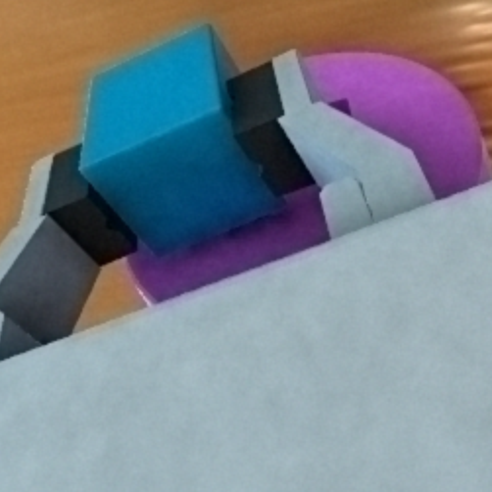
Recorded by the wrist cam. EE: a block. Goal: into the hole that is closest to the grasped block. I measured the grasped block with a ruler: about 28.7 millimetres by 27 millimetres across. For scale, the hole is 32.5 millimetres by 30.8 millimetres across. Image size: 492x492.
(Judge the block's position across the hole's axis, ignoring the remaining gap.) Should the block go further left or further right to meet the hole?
right
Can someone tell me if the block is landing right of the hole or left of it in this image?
It's landing left of it.
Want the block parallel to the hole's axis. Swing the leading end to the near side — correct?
Yes
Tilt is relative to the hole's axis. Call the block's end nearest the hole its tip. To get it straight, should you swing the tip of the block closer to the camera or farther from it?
closer
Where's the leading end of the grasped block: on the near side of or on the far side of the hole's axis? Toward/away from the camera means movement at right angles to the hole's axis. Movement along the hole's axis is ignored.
Near side
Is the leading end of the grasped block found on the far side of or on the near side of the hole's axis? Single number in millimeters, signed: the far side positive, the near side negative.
-2.3
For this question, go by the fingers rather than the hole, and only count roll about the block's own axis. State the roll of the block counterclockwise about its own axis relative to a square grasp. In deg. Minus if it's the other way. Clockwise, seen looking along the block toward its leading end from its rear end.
1.1
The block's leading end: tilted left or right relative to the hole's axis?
Right
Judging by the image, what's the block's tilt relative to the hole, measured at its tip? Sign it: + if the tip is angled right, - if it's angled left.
5.5°
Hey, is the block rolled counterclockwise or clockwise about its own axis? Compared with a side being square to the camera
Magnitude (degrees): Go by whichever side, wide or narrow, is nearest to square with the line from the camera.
21.9 degrees clockwise
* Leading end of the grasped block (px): (215, 181)
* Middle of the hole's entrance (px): (284, 159)
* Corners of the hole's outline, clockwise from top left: (220, 135), (347, 97), (368, 190), (212, 231)
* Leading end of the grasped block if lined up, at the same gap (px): (276, 142)
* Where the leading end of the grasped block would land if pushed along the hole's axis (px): (224, 198)
